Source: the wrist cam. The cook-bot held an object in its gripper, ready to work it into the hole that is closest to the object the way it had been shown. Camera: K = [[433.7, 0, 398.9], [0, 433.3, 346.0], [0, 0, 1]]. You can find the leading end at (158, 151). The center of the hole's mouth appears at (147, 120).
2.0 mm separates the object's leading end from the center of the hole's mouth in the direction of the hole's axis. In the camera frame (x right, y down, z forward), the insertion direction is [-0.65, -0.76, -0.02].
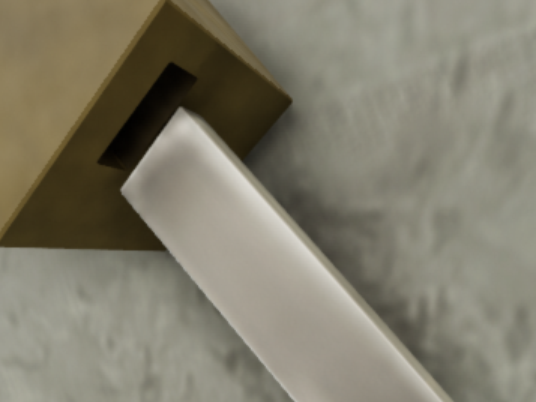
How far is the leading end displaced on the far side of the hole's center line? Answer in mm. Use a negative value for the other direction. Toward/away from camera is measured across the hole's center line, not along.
5
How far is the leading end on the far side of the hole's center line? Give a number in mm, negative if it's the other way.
5
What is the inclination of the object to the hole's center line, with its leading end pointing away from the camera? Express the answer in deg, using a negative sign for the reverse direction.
4
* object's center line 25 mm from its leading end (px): (250, 258)
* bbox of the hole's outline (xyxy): [95, 60, 198, 171]
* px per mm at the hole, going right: 6.2
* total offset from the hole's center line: 5 mm
